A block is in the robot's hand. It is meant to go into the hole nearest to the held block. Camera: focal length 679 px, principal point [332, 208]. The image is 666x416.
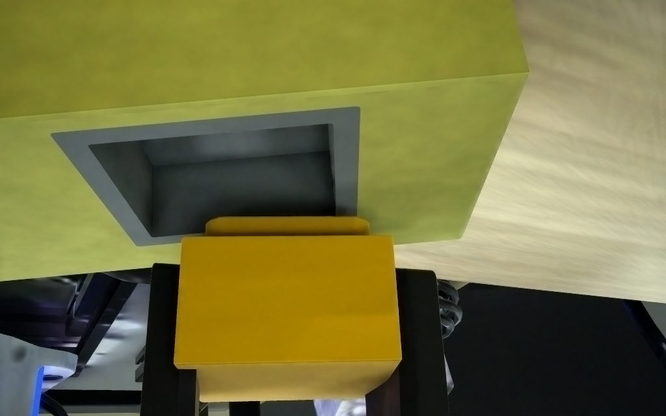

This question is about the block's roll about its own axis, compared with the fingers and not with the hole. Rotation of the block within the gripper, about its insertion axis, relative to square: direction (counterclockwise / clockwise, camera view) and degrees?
counterclockwise, 7°
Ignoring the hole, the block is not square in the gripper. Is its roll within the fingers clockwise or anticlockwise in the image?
Anticlockwise
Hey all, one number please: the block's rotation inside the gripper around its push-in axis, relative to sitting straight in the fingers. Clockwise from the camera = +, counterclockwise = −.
-7°
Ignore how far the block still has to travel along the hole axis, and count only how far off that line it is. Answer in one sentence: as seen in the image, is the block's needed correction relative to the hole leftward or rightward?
Its needed correction is leftward.
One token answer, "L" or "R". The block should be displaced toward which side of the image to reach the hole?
L
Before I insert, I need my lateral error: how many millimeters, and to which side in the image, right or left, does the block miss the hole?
9 mm, right
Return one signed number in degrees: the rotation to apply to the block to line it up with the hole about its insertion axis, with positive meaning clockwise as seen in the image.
-5
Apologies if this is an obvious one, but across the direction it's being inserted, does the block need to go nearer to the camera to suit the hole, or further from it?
nearer
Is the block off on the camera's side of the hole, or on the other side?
the other side
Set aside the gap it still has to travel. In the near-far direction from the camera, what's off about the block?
It's too far from the camera.
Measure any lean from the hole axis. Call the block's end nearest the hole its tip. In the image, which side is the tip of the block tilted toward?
Right
